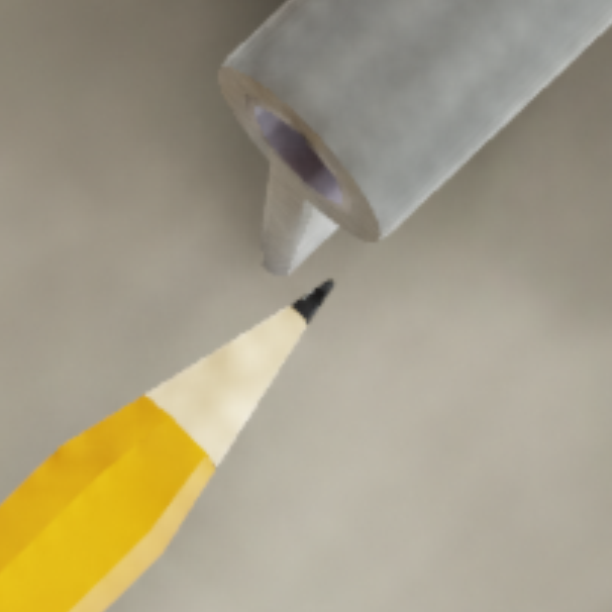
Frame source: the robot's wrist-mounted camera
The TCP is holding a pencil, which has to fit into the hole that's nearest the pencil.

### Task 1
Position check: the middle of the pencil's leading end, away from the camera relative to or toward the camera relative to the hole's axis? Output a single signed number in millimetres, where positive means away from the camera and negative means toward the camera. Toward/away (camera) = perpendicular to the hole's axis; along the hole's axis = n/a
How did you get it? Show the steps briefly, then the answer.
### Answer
Leading end at [332, 281], hole at [298, 155]
Gap along the axis ≈ 4.8 mm
Pushed straight in, it lands at [400, 217]
Its miss has a component of 32.1 px toward the camera
Scale that way ≈ 4.41 px/mm
Offset = 32.1 / 4.41 = 7.3 mm
Final answer: -7.3
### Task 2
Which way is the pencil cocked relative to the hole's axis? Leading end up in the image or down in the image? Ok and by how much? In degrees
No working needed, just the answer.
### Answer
Up, 1 degree
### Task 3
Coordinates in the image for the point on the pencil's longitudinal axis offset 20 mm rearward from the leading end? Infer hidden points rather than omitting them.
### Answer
[56, 554]
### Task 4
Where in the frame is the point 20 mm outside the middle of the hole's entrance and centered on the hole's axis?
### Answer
[30, 409]
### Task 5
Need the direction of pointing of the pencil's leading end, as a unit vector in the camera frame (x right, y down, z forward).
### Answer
[0.71, -0.70, -0.04]
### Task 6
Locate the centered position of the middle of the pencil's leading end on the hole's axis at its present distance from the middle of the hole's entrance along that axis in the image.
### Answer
[234, 216]
